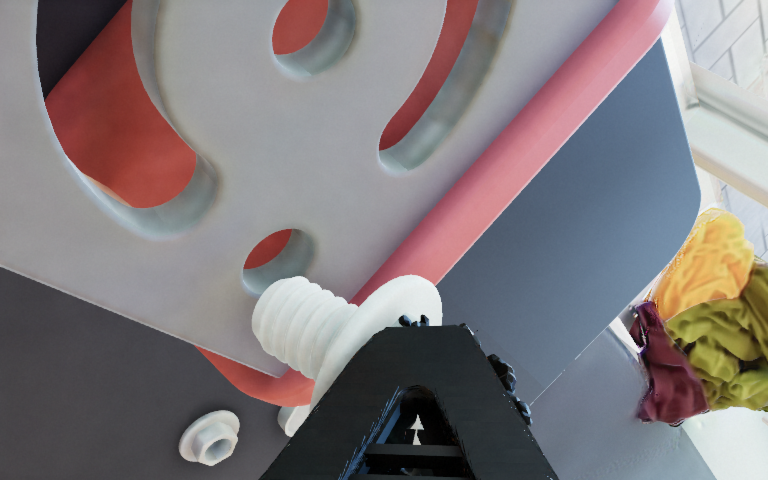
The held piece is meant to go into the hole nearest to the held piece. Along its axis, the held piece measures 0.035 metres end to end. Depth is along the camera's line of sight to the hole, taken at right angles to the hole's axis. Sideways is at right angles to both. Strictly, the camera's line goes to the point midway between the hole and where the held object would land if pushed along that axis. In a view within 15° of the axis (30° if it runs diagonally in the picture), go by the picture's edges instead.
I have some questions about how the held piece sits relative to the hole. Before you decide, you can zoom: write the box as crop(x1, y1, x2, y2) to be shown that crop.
crop(190, 100, 490, 400)
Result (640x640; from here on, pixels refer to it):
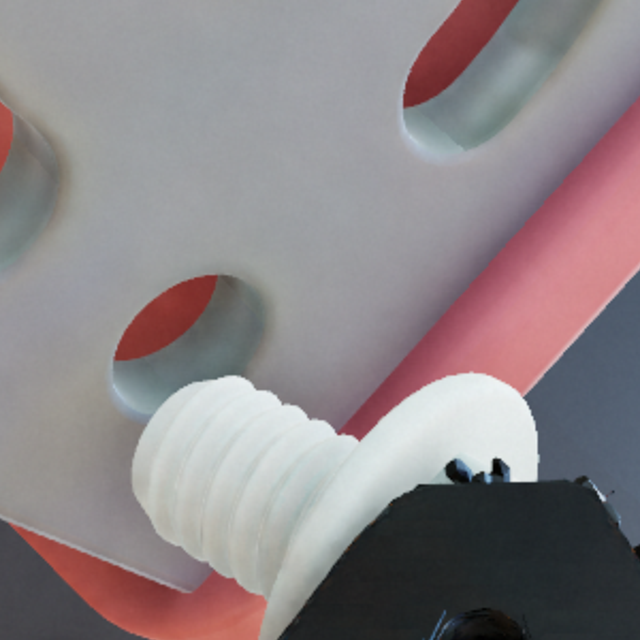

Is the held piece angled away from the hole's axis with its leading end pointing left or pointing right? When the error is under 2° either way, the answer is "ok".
Left

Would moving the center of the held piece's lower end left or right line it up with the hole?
Right

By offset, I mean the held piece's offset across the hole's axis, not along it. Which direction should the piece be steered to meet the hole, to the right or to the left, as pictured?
It should be steered to the right.

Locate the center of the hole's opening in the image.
(191, 348)

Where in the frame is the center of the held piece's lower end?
(184, 445)

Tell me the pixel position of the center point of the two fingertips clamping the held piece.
(504, 585)

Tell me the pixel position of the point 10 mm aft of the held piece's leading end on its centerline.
(271, 495)

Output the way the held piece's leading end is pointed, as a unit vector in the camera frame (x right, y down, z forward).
[-0.79, -0.38, 0.48]

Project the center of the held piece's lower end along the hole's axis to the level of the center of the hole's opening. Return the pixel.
(133, 382)

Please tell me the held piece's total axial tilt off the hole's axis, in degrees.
18
